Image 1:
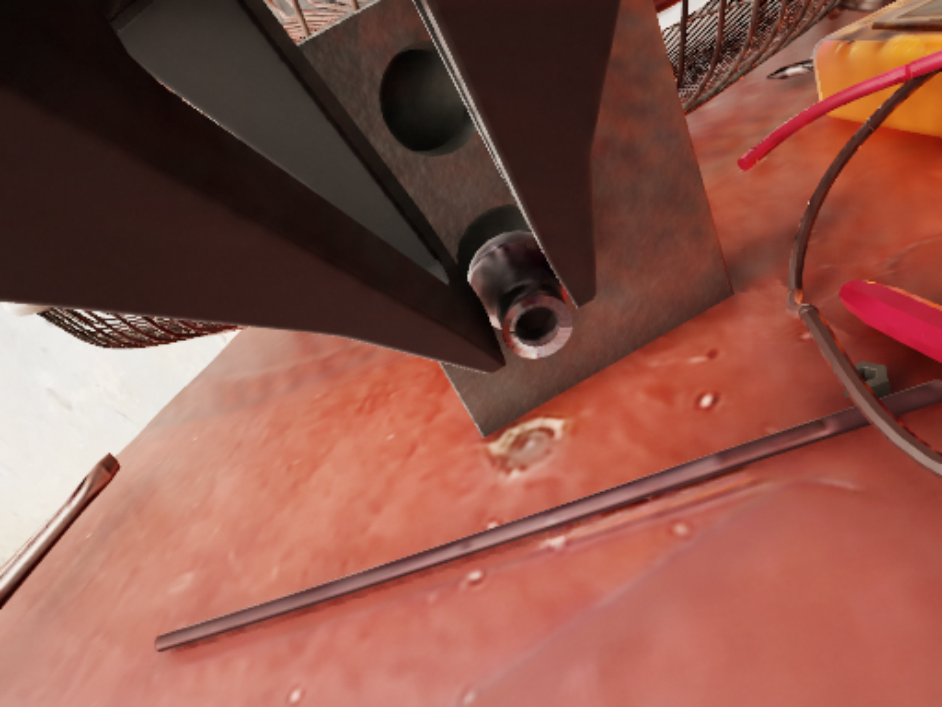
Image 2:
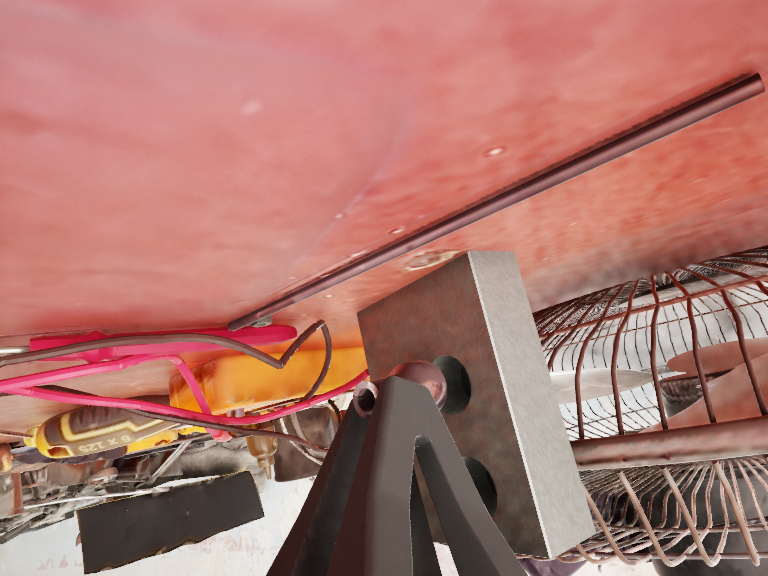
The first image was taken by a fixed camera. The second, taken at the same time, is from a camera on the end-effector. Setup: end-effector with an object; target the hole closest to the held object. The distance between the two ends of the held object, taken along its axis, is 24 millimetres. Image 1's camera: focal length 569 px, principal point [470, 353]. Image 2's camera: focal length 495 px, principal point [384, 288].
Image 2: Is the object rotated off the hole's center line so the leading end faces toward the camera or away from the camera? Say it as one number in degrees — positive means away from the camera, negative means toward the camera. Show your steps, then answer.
If it were straight, the object would be seen about 51° from end-on
It's seen about 40° from end-on
Its rear end leans 51 - 40 = 11° toward the camera, so its leading end points away from the camera
So: 11

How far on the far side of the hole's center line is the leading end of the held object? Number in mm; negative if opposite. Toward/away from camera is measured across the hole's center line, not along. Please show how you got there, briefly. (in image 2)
Image 2: leading end at [427, 387], hole at [448, 385]
Image 1: leading end at [512, 272], hole at [504, 252]
Let g be the gap along the axis, d the offset away from image 2's camera, and s the offset downward in image 2
s ≈ -0.7 mm
In image 2 it looks 5.9 mm out along the axis: 0.75 g + 0.66 d = 5.9
In image 1 it looks 1.9 mm across the axis (down is positive): -0.88 d - 0.47 s = 1.9
Solving: g = 9.4 mm, d = -1.8 mm
So: -1.8
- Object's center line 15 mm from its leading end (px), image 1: [525, 303]
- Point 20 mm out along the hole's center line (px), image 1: [540, 279]
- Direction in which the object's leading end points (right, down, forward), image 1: [-0.06, -0.45, 0.89]
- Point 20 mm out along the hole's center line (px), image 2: [395, 396]
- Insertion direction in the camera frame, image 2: [0.81, -0.04, 0.58]
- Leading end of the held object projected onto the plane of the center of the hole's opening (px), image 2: [451, 382]
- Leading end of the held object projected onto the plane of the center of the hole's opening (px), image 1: [497, 260]

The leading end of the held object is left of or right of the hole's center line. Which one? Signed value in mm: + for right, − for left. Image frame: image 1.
-1.4

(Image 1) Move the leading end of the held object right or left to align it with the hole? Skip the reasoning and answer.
Right
